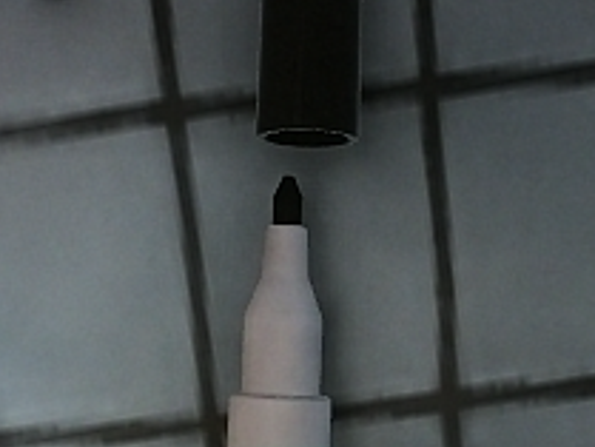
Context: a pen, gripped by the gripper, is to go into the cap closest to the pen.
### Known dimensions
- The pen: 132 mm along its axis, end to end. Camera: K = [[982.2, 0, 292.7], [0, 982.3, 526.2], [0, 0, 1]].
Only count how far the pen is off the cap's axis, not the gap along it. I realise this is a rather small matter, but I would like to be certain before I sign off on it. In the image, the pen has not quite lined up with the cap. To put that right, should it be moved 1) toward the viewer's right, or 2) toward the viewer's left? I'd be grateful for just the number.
1
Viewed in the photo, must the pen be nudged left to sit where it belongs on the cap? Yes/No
No
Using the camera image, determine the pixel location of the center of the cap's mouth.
[307, 139]
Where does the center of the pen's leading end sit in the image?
[288, 176]
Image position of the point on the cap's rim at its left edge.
[265, 137]
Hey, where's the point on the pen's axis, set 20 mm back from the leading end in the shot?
[283, 318]
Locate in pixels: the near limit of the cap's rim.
[307, 130]
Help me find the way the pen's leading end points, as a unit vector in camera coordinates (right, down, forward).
[0.04, -0.98, -0.18]
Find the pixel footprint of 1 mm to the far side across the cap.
1.3
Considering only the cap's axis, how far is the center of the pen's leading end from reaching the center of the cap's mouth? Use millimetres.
6 mm
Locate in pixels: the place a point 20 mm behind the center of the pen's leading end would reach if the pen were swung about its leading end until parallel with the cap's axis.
[284, 318]
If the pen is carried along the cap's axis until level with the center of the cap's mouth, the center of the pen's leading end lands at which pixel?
[289, 135]
